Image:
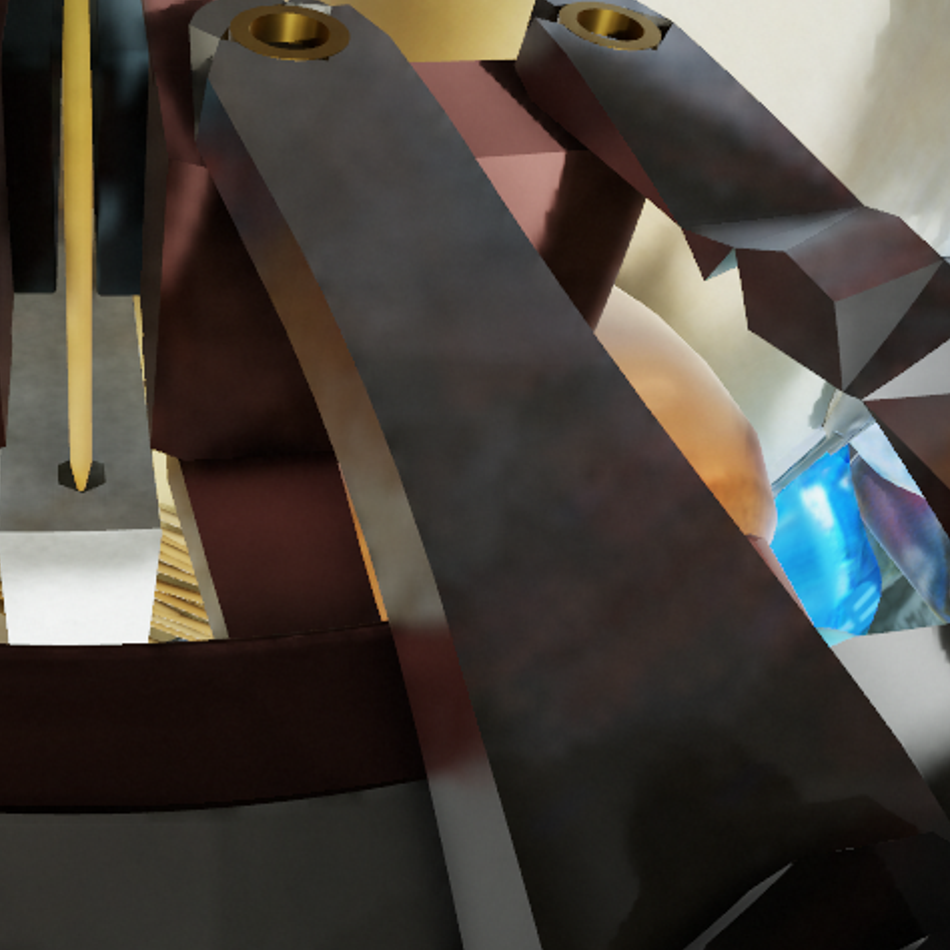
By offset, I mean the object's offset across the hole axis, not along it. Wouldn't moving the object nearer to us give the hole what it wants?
No
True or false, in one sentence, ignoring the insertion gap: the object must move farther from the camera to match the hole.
True, it must move farther from the camera.
